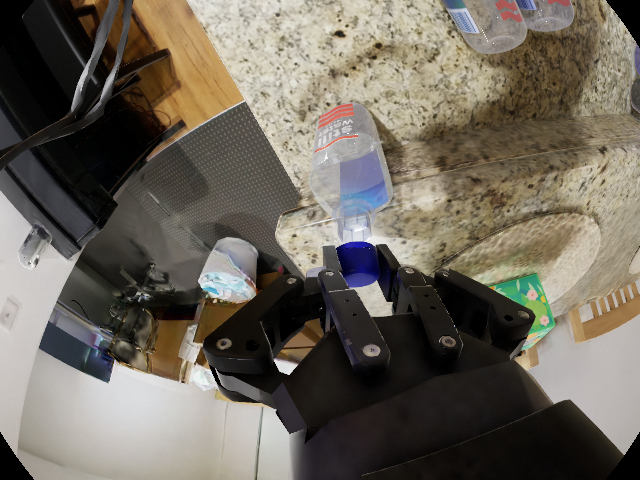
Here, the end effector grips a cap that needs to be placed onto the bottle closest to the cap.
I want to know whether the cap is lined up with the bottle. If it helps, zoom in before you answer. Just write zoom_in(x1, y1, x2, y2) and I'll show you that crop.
zoom_in(300, 200, 400, 300)
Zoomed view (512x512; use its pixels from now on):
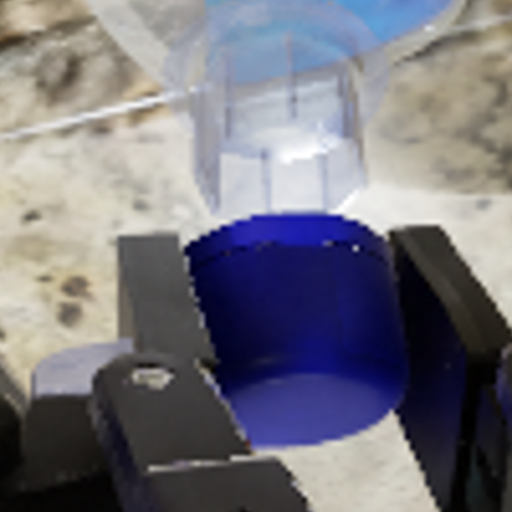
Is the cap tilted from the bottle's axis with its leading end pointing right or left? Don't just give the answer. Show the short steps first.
Leading end at (280, 268)
20 mm back along its center line: (295, 411)
If it were straight, that would be at (284, 399)
The difference has a component of 10.2 px right
At about 8.21 px/mm, that's 10.2 / 8.21 = 1.2 mm
Its back end leans asin(1.2 / 20) = 3° that way, so its leading end points left
Answer: left
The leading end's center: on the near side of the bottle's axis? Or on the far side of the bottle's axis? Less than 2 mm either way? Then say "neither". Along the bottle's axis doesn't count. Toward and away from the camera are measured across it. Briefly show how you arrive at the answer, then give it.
Leading end at (280, 268), bottle at (280, 180)
Gap along the axis ≈ 12.7 mm
Pushed straight on, it lands at (276, 194)
Its miss has a component of 13.9 px to the far side
Scale that way ≈ 4.89 px/mm
Offset = 13.9 / 4.89 = 2.8 mm
Answer: far side
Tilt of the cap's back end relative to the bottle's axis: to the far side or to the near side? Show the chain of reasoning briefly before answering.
Leading end at (280, 268)
20 mm back along its center line: (295, 411)
If it were straight, that would be at (284, 399)
The difference has a component of 14.0 px to the far side
At about 4.31 px/mm, that's 14.0 / 4.31 = 3.2 mm
Its back end leans asin(3.2 / 20) = 9° that way, so its leading end points to the near side
Answer: far side
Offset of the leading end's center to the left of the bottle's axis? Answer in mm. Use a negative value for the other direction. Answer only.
0.6
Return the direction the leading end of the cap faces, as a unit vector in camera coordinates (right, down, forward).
[-0.03, -0.85, 0.52]
